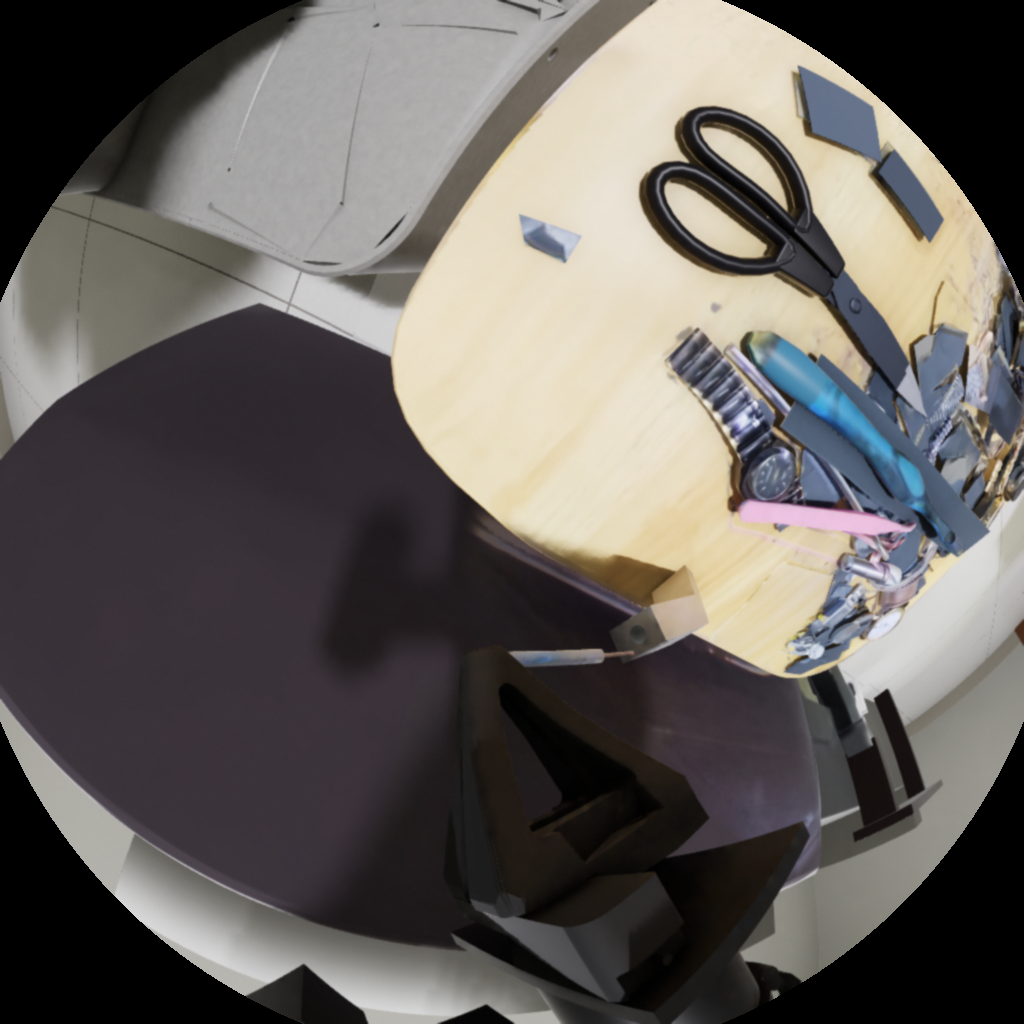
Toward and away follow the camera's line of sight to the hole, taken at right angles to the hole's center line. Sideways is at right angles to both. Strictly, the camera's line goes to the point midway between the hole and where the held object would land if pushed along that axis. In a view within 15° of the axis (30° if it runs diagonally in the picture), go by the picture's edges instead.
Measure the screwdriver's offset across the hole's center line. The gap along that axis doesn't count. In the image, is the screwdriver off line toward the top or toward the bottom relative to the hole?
Toward the bottom

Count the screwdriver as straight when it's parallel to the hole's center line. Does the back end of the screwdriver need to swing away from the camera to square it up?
No

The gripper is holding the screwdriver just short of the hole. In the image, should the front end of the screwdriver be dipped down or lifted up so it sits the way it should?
up

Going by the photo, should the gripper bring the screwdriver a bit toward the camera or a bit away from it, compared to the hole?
A bit away from the camera, 2.2 mm.
